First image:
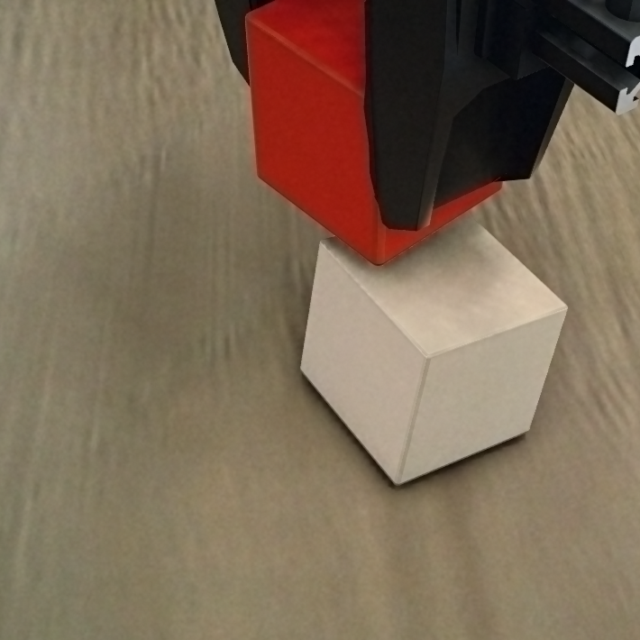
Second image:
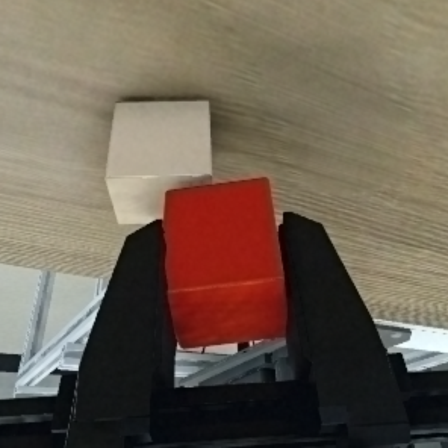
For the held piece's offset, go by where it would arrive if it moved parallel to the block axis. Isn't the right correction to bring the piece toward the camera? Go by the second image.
No

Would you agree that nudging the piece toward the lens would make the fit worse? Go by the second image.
Yes

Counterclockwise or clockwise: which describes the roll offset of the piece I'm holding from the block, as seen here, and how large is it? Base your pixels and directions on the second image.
Counterclockwise, 10°.

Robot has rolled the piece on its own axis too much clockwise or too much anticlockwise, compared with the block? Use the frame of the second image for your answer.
anticlockwise

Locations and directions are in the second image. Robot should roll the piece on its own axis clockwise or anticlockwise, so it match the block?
clockwise

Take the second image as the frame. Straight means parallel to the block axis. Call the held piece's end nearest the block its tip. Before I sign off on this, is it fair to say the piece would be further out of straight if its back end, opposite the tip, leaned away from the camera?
No

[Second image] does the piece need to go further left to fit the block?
yes

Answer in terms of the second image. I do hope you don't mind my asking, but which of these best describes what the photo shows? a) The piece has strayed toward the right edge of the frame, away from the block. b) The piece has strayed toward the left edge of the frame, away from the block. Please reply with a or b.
a

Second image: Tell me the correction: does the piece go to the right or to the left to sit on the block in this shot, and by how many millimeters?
To the left, 18.3 millimeters
